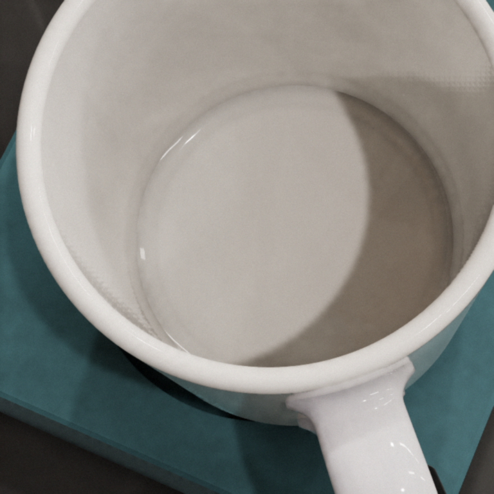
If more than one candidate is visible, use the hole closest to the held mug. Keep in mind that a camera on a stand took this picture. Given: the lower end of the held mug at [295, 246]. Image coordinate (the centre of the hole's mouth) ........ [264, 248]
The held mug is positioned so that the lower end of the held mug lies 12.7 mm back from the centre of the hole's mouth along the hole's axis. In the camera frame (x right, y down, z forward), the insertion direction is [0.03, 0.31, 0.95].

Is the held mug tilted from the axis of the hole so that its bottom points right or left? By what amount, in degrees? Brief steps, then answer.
Bottom at [295, 246]
50 mm back along its center line: [285, 203]
If it were straight, that would be at [295, 172]
The difference has a component of 11.6 px left
At about 4.89 px/mm, that's 11.6 / 4.89 = 2.4 mm
Its upper end leans asin(2.4 / 50) = 3° that way, so its bottom points right
Answer: Right, 3 deg
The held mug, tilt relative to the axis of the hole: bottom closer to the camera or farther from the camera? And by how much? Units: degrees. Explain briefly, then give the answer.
If it were straight, the held mug would be seen about 18° from end-on
It's seen about 10° from end-on
Its upper end leans 18 - 10 = 8° closer to the camera, so its bottom points farther from the camera
Answer: Farther, 8 deg
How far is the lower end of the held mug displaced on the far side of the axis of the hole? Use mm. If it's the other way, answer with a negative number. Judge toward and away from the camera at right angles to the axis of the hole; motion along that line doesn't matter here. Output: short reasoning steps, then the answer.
Bottom at [295, 246], hole at [264, 248]
Gap along the axis ≈ 12.7 mm
Pushed straight in, it lands at [295, 262]
Its miss has a component of 15.4 px closer to the camera
Scale that way ≈ 3.9 px/mm
Offset = 15.4 / 3.9 = 3.9 mm
Answer: -3.9
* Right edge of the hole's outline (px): [440, 241]
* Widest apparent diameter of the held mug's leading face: 357 px
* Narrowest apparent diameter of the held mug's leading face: 349 px
